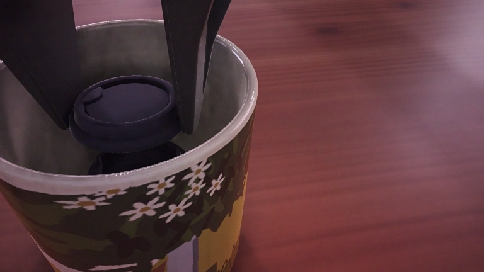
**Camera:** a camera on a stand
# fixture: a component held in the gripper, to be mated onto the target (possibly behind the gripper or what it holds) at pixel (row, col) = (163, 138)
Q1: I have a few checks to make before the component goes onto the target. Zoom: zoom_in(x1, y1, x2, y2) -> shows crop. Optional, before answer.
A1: zoom_in(30, 60, 200, 230)
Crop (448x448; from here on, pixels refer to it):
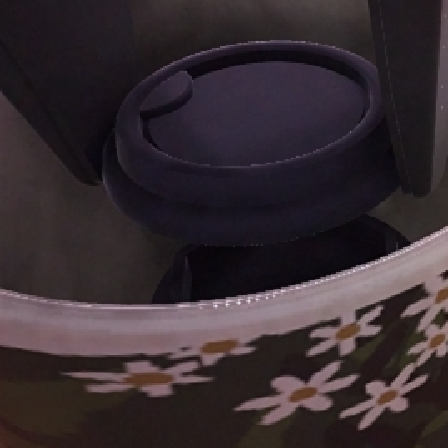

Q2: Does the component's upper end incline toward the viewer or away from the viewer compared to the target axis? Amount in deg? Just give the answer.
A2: away, 5°

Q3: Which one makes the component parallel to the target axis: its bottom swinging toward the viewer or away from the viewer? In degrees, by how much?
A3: away, 5°

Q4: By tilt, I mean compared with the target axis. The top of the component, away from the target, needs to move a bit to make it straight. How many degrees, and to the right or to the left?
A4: 2° to the left

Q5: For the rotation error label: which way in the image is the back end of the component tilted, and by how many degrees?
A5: Right, 2°

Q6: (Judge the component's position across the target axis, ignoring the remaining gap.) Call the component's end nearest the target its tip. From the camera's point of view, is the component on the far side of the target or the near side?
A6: The far side

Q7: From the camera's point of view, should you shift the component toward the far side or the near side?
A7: The near side

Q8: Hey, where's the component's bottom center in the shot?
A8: [265, 154]

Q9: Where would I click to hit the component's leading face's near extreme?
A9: [284, 242]

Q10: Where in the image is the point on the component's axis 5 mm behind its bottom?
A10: [259, 118]

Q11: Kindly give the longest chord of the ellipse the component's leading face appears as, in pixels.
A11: 316 px

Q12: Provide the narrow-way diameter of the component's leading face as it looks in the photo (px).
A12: 163 px

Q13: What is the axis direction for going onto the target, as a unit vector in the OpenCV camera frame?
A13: [-0.01, 0.76, 0.65]

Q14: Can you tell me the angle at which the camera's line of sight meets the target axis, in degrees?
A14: 47°

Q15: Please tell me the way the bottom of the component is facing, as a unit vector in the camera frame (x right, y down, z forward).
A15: [-0.01, 0.81, 0.58]

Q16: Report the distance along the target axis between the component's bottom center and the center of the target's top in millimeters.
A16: 17.3 mm

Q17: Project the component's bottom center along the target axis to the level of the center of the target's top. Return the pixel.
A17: [287, 258]
